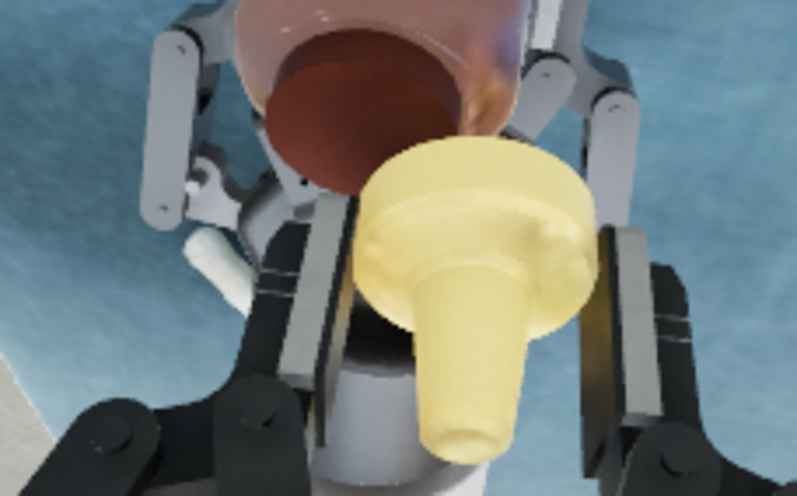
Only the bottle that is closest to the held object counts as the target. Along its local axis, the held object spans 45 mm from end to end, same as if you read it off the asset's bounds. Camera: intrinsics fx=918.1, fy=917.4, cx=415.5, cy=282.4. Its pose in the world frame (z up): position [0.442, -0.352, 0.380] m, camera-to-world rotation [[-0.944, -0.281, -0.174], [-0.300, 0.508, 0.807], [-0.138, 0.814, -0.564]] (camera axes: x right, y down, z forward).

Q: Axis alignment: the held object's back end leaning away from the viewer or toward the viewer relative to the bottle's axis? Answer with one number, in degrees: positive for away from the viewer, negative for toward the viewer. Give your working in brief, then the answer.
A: If it were straight, the held object would be seen about 51° from end-on
It's seen about 50° from end-on
Its back end leans 51 - 50 = 1° toward the viewer, so its leading end points away from the viewer
Answer: -1

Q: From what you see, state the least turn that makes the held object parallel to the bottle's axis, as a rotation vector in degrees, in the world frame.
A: [-2, 3, 0]

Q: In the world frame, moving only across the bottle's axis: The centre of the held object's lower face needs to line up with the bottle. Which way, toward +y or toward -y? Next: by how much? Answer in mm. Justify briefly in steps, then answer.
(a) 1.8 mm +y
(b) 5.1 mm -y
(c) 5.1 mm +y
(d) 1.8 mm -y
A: Move to the right ≈ -23.4 mm, along [-0.98, -0.19, 0.00]
Move away from the viewer ≈ 0.7 mm, along [-0.19, 0.98, 0.00]
y: -23.4 × -0.19 + 0.7 × 0.98 = 5.1 mm
Answer: c

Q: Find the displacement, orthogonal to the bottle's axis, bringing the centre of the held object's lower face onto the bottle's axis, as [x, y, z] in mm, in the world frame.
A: [22.8, 5.1, 0.0]

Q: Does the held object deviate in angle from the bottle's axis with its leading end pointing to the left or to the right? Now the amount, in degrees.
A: Left, 3 degrees
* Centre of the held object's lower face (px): [476, 219]
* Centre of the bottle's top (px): [360, 138]
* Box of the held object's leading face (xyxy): [359, 135, 594, 288]
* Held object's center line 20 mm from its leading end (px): [470, 312]
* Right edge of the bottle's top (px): [457, 156]
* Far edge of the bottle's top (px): [354, 199]
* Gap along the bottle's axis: 14.6 mm
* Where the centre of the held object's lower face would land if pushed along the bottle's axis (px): [484, 158]
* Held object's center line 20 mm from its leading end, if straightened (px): [464, 312]
